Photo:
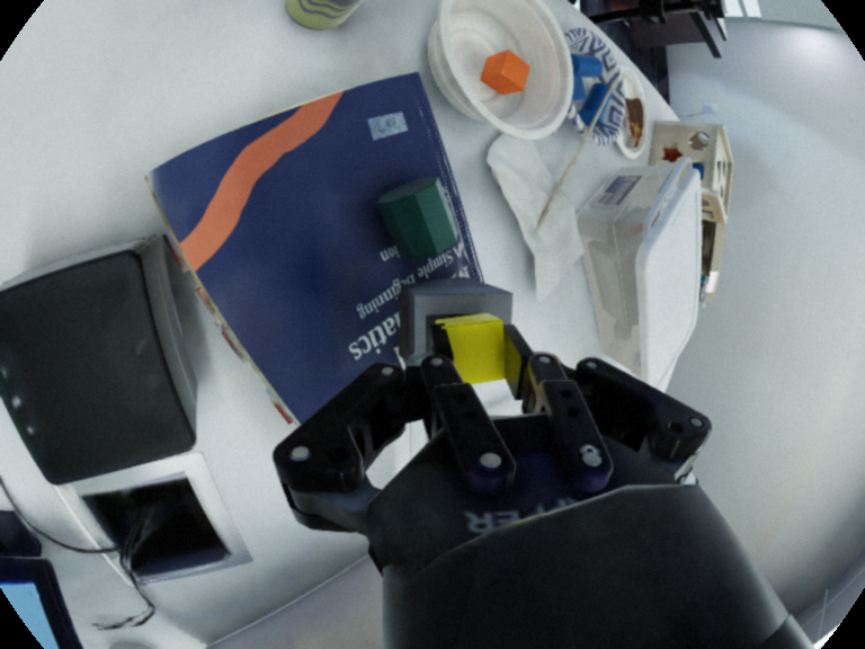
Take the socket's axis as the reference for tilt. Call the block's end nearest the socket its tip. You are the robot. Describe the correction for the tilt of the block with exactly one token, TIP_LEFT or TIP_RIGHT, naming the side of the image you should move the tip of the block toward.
TIP_LEFT
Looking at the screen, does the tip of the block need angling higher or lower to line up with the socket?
Higher
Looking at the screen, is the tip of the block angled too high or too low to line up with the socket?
Too low
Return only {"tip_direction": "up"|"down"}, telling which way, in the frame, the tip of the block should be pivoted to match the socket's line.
{"tip_direction": "up"}
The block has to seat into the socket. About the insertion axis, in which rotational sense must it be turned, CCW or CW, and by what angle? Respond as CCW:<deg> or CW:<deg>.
CW:6.6
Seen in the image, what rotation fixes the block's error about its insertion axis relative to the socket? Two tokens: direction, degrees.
clockwise 6.6
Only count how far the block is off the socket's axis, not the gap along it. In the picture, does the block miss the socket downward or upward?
It misses upward in the picture.
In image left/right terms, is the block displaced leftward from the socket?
No
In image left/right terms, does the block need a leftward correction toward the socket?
Yes
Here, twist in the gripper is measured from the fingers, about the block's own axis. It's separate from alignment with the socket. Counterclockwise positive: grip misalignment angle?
+6.8°
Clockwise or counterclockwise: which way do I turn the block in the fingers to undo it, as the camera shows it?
clockwise
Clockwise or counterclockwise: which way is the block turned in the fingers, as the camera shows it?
counterclockwise
